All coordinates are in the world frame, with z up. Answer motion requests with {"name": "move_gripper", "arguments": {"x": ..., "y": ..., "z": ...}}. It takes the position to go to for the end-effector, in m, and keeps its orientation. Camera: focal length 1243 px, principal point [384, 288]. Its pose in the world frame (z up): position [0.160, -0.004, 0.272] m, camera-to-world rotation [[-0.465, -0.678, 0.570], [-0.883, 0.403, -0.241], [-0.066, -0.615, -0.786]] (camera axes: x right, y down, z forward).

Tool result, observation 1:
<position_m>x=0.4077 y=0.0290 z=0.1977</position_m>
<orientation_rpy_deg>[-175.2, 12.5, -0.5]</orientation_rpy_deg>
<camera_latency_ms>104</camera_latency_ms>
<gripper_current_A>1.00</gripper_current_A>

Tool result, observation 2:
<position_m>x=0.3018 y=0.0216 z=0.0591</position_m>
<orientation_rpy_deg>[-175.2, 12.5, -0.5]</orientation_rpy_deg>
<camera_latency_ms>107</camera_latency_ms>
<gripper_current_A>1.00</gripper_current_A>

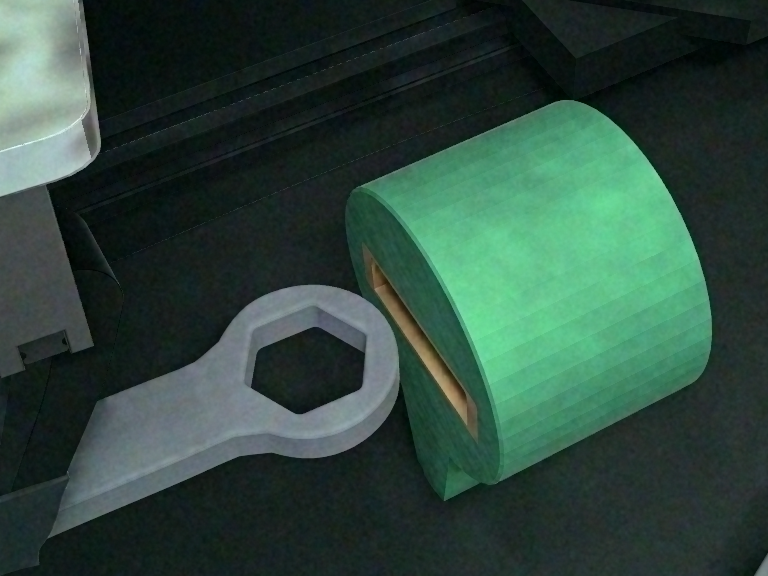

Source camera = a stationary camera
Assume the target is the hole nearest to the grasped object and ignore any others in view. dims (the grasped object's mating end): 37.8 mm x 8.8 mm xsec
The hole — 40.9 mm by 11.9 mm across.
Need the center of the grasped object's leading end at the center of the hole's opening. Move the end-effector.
{"name": "move_gripper", "arguments": {"x": 0.2971, "y": 0.0173, "z": 0.0595}}
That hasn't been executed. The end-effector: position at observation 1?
x=0.4077 y=0.0290 z=0.1977
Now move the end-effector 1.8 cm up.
{"name": "move_gripper", "arguments": {"x": 0.3018, "y": 0.0216, "z": 0.0771}}
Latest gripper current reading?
1.00 A
